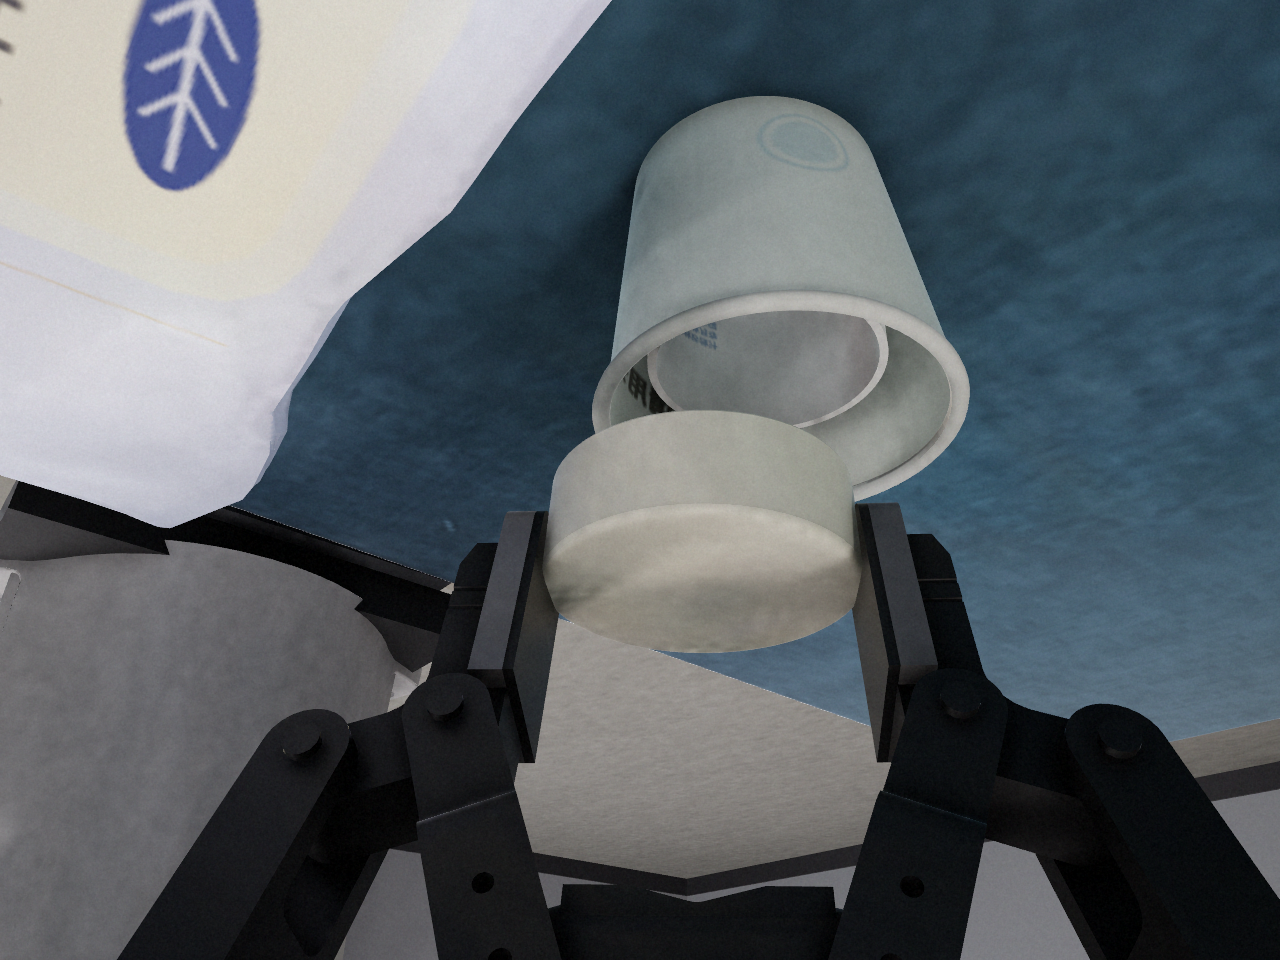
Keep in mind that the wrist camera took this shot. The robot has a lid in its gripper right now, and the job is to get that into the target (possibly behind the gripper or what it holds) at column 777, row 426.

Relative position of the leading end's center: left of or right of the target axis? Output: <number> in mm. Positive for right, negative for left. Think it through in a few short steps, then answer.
Leading end at (700, 496), target at (777, 426)
Gap along the axis ≈ 22.0 mm
Pushed straight in, it lands at (699, 396)
Its miss has a component of 77.1 px left
Scale that way ≈ 5.17 px/mm
Offset = 77.1 / 5.17 = 14.9 mm
Answer: -14.9

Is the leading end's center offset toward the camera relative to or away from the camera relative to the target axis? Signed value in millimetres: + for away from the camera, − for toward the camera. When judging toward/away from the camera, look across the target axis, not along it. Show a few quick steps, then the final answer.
Leading end at (700, 496), target at (777, 426)
Gap along the axis ≈ 22.0 mm
Pushed straight in, it lands at (699, 396)
Its miss has a component of 33.0 px toward the camera
Scale that way ≈ 2.99 px/mm
Offset = 33.0 / 2.99 = 11.0 mm
Answer: -11.0

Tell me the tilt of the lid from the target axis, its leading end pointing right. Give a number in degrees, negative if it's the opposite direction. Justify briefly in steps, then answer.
Leading end at (700, 496)
10 mm back along its center line: (701, 545)
If it were straight, that would be at (701, 545)
The difference has a component of 0.5 px left
At about 5.77 px/mm, that's 0.5 / 5.77 = 0.1 mm
Its tail end leans asin(0.1 / 10) = 1° that way, so its leading end points right
Answer: +1

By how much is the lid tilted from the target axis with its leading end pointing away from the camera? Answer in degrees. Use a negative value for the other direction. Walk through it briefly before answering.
Leading end at (700, 496)
10 mm back along its center line: (701, 545)
If it were straight, that would be at (701, 545)
The difference has a component of 0.3 px toward the camera
At about 2.71 px/mm, that's 0.3 / 2.71 = 0.1 mm
Its tail end leans asin(0.1 / 10) = 1° that way, so its leading end points away from the camera
Answer: +1
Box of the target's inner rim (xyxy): [607, 313, 953, 509]
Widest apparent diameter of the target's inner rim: 346 px
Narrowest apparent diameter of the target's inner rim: 196 px
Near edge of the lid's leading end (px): (691, 408)
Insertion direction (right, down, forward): [0.02, -0.85, 0.52]
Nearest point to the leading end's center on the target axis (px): (784, 523)
